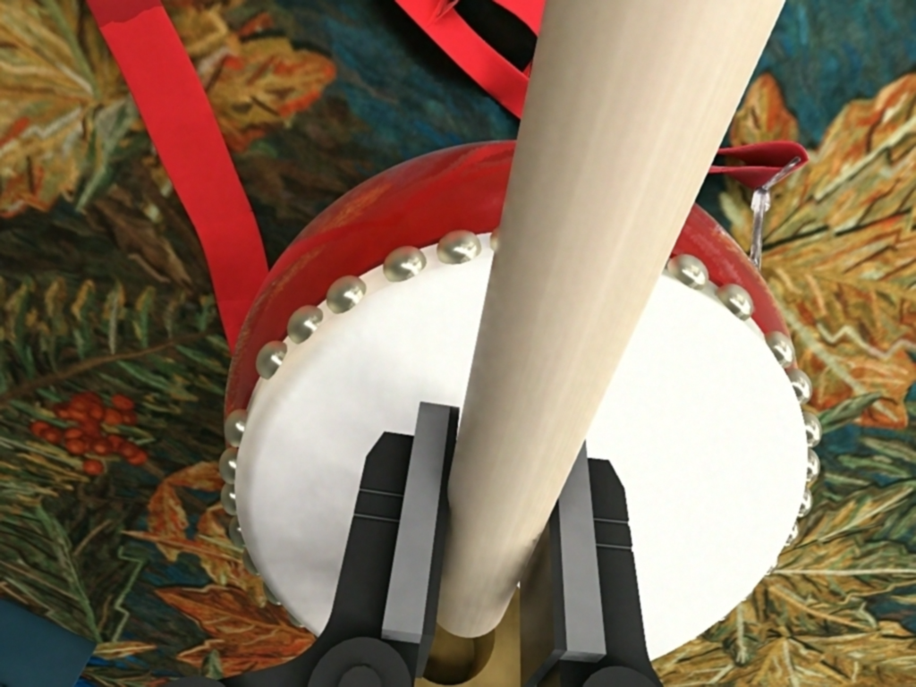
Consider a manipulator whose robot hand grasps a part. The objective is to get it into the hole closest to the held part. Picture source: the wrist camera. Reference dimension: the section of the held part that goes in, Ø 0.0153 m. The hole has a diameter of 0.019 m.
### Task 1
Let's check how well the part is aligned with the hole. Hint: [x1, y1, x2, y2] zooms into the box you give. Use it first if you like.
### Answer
[370, 427, 630, 687]
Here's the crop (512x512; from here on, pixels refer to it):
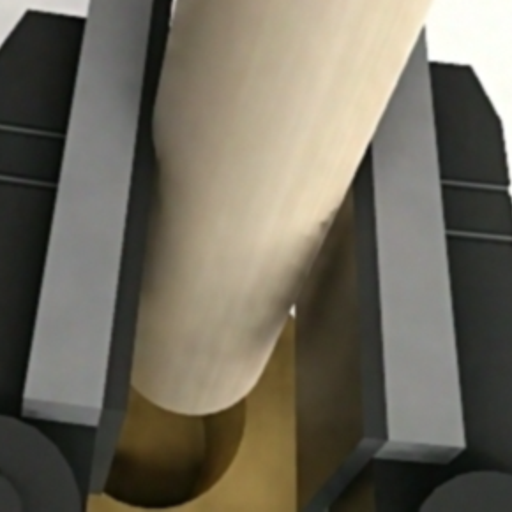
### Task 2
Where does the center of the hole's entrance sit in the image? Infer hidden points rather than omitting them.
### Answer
[152, 399]
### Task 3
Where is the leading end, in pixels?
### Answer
[188, 339]
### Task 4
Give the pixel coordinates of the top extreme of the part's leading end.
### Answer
[186, 264]
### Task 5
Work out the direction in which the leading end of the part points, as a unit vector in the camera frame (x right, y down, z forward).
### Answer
[-0.13, 0.72, 0.69]
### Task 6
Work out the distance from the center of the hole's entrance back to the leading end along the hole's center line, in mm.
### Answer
7.0 mm
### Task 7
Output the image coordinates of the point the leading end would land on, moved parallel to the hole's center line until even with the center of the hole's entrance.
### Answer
[172, 358]
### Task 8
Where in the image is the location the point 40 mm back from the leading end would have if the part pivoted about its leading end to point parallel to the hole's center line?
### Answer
[319, 179]
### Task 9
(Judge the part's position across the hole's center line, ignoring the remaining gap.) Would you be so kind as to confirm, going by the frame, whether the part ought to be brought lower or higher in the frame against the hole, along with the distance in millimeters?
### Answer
Lower, 3.9 mm
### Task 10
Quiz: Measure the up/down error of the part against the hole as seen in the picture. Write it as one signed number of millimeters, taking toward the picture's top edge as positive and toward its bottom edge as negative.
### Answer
+3.9 mm
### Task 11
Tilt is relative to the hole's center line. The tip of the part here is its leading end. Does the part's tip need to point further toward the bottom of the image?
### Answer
No
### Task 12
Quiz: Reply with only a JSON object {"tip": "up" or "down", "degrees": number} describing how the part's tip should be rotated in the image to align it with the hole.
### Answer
{"tip": "up", "degrees": 8}
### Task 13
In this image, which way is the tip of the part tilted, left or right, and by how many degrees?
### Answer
Right, 5 degrees
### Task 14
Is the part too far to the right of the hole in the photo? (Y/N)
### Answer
Y
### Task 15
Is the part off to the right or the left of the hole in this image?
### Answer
The right
